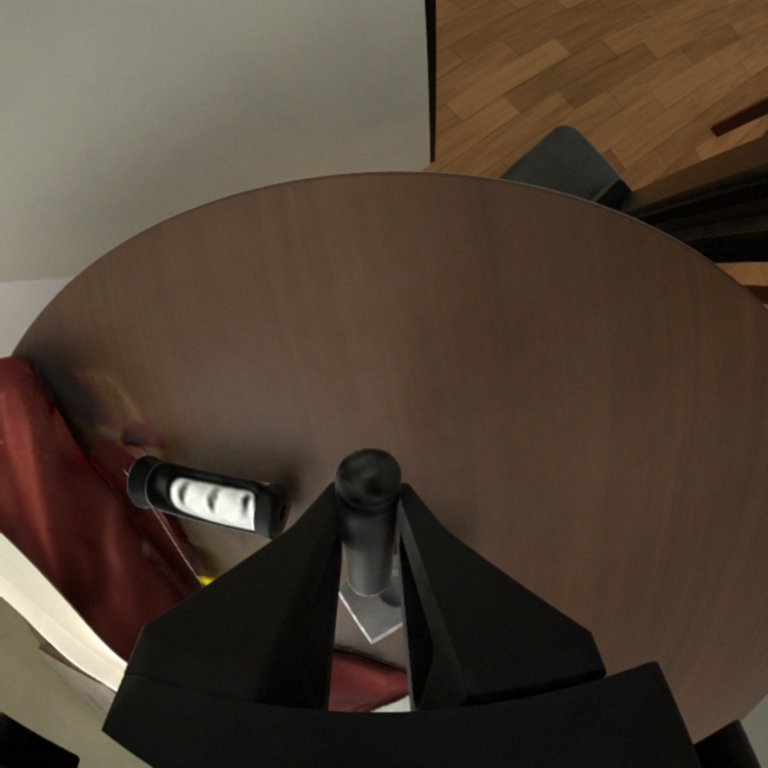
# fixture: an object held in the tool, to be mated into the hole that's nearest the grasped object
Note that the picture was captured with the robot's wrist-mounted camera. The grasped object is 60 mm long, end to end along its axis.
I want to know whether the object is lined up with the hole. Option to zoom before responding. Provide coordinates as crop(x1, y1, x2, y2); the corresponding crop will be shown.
crop(270, 490, 450, 670)
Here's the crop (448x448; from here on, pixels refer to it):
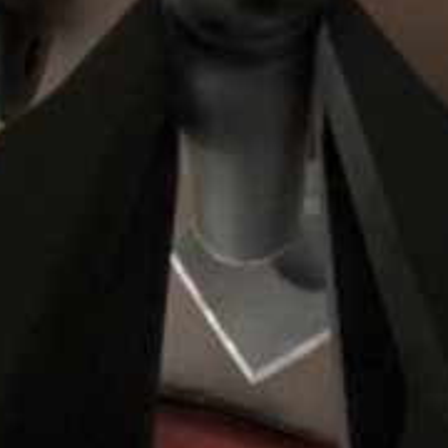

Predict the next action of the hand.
Swing the object's tail end 15° toward the bottom of the picture, pivoting on its leading end. Move the object 11.9 mm to the right and 3.0 mm toward the top of the picture. Then guide it straight in.

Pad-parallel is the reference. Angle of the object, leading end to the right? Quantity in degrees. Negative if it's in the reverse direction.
0

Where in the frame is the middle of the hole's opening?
[318, 243]

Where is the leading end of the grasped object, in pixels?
[246, 227]

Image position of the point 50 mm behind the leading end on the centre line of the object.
[240, 4]

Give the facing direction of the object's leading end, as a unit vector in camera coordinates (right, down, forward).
[-0.02, 0.85, 0.52]

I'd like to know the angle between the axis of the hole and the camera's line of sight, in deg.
13°

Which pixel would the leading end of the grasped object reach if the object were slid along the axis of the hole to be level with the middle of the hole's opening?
[249, 260]

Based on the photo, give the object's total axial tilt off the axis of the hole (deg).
15°
